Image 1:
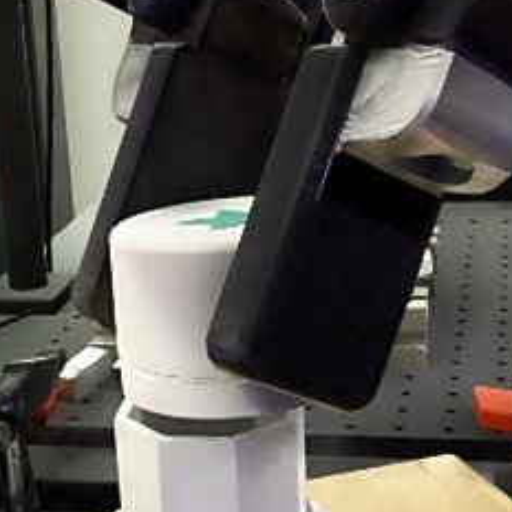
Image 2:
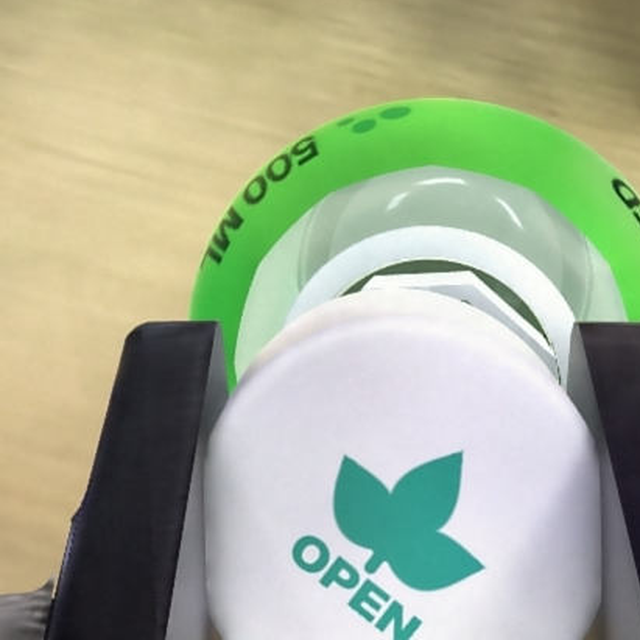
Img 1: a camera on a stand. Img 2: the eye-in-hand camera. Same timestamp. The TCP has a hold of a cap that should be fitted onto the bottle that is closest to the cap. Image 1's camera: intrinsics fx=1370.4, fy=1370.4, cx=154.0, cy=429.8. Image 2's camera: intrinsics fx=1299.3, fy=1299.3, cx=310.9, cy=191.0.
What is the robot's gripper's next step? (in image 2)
Swing the cap's tail end 3° to the left, pivoting on its leading end. Move the cap 2.4 mm to the right and 3.3 mm toward the top of the picture. Then push it straight on.
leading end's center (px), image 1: (240, 379)
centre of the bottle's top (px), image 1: (209, 405)
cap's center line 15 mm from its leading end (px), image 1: (230, 264)
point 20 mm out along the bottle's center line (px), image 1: (201, 254)
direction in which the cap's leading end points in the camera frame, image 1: [0.10, 0.94, 0.34]
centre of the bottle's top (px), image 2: (425, 419)
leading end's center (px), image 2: (395, 464)
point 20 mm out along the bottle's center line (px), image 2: (418, 468)
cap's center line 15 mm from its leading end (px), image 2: (398, 507)
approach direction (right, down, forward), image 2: [0.11, 0.00, 0.99]
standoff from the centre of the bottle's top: 3.4 mm
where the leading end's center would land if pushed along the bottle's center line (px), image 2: (397, 456)
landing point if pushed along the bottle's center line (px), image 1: (241, 404)
